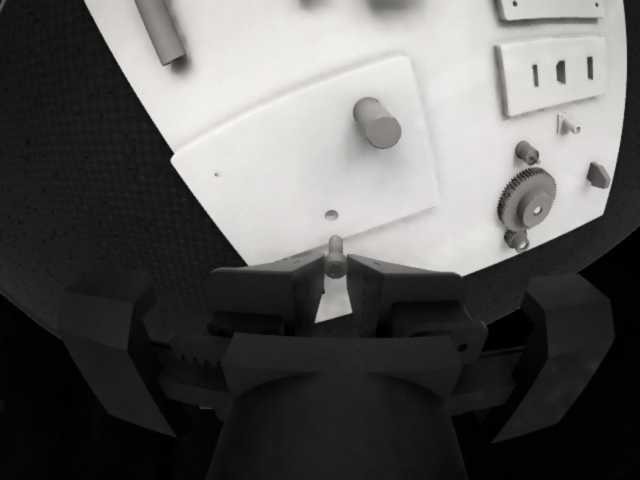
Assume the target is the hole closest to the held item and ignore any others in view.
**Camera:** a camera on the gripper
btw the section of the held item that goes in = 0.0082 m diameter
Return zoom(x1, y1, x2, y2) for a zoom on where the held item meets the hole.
zoom(270, 190, 370, 290)
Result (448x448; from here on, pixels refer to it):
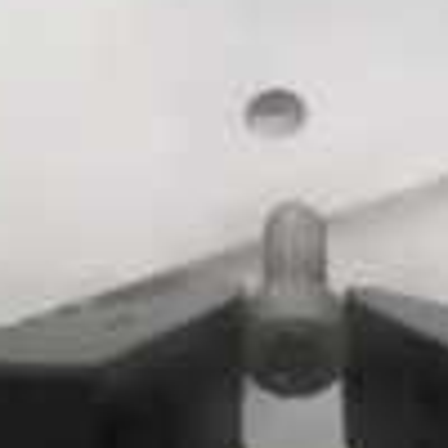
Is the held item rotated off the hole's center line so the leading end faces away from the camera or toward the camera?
Away
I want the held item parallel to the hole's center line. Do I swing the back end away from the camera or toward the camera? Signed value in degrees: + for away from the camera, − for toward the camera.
8
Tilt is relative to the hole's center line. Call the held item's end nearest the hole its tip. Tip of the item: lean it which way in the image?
Left
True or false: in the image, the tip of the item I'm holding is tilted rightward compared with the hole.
True
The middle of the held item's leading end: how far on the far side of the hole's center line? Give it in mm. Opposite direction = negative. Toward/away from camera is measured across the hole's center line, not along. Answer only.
2
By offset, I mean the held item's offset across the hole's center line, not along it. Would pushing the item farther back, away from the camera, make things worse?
Yes
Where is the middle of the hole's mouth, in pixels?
(275, 115)
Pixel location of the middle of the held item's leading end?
(295, 226)
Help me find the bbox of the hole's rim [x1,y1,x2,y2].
[245, 90, 305, 139]
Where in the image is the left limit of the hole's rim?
(245, 120)
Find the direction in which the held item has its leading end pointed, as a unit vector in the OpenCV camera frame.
[0.05, -0.55, 0.84]
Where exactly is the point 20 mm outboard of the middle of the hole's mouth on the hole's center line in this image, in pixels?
(289, 201)
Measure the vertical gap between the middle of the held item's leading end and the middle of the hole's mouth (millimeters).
23 mm
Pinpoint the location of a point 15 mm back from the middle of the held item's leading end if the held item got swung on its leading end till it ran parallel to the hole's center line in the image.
(307, 304)
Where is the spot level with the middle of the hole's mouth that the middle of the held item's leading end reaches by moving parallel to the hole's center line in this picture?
(278, 125)
